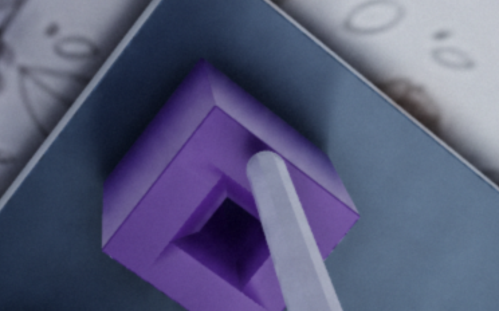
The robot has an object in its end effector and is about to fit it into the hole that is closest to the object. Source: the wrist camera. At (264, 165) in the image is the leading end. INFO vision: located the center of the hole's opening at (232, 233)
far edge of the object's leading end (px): (269, 182)
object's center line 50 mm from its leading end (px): (307, 290)
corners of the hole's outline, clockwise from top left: (225, 178), (288, 225), (239, 286), (175, 240)
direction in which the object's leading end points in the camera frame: [-0.19, -0.39, 0.90]
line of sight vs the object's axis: 16°
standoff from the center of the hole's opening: 2.7 mm
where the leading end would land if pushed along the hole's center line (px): (262, 160)
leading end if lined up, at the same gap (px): (234, 239)
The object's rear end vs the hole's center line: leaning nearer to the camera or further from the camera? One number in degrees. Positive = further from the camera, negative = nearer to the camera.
+1
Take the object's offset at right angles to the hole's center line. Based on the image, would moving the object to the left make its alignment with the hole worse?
No
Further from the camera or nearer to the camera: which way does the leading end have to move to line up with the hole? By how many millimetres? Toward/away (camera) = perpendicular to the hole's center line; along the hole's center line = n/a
further, 8.8 mm
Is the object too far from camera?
No
